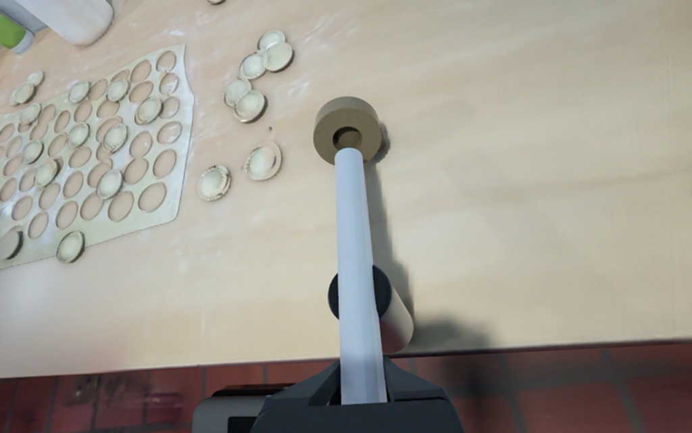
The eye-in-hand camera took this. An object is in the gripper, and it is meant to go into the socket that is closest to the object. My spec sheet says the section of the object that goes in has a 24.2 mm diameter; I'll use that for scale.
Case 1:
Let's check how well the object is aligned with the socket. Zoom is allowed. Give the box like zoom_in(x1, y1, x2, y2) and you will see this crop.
zoom_in(250, 60, 440, 250)
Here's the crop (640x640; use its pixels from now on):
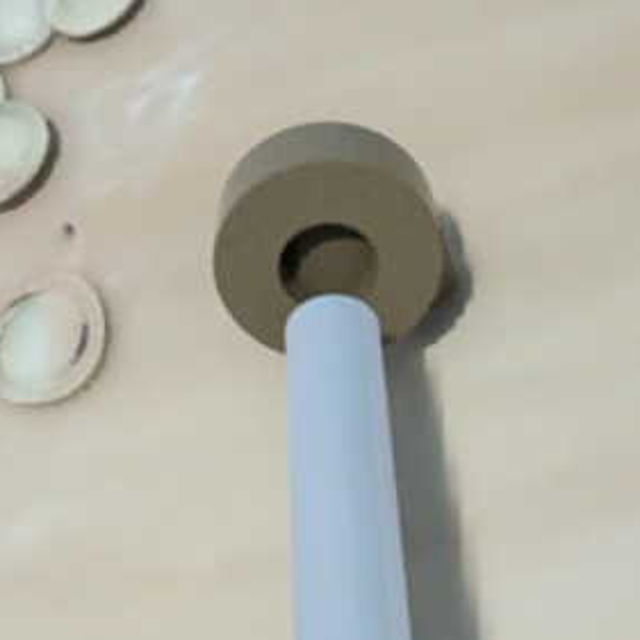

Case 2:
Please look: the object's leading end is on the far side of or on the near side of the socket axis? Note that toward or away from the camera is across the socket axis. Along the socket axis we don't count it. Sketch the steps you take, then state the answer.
Leading end at (332, 329), socket at (328, 269)
Gap along the axis ≈ 33.4 mm
Pushed straight in, it lands at (328, 260)
Its miss has a component of 8.8 px to the near side
Scale that way ≈ 3.11 px/mm
Offset = 8.8 / 3.11 = 2.8 mm
Answer: near side

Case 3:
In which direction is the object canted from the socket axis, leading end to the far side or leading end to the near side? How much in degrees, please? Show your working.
If it were straight, the object would be seen about 35° from end-on
It's seen about 44° from end-on
Its rear end leans 44 - 35 = 9° to the far side, so its leading end points to the near side
Answer: near side, 9°

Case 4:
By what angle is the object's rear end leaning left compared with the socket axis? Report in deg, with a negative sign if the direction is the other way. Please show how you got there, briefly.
Leading end at (332, 329)
50 mm back along its center line: (342, 481)
If it were straight, that would be at (339, 458)
The difference has a component of 2.1 px right
At about 4.37 px/mm, that's 2.1 / 4.37 = 0.5 mm
Its rear end leans asin(0.5 / 50) = 1° that way, so its leading end points left
Answer: -1

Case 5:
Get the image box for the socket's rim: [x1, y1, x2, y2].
[278, 223, 379, 311]

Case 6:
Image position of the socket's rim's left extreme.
(277, 272)

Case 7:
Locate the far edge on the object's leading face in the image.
(333, 362)
